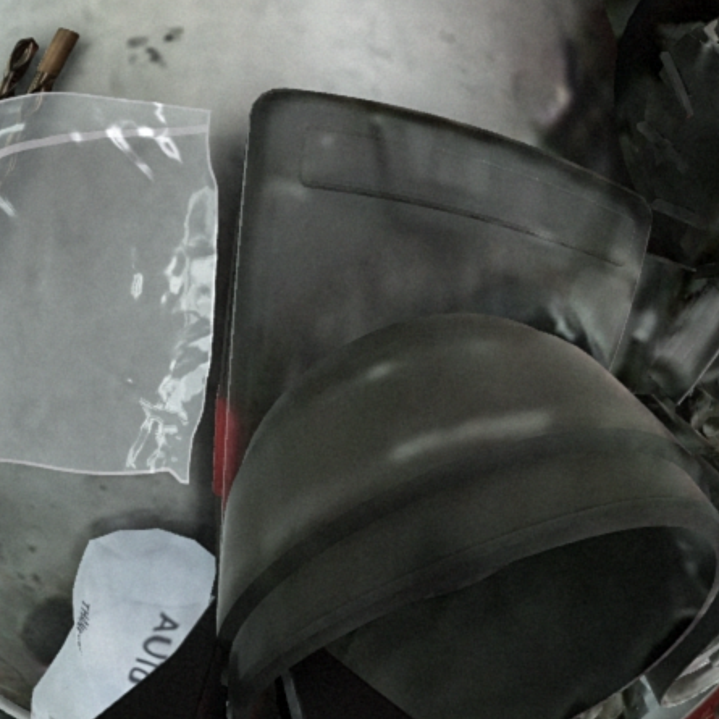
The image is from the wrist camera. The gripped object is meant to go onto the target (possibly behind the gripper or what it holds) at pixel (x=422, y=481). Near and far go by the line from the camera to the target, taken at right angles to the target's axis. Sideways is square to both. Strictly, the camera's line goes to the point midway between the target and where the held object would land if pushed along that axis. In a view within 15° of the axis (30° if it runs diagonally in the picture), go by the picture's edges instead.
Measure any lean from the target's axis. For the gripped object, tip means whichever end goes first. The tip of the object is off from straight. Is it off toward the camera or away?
toward

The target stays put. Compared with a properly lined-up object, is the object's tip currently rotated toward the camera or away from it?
The tip is rotated 3.8° toward the camera.

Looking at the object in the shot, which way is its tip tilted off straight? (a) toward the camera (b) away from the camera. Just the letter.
a

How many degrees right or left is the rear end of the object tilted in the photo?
2.8° left.

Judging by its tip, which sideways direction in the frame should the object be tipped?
Left
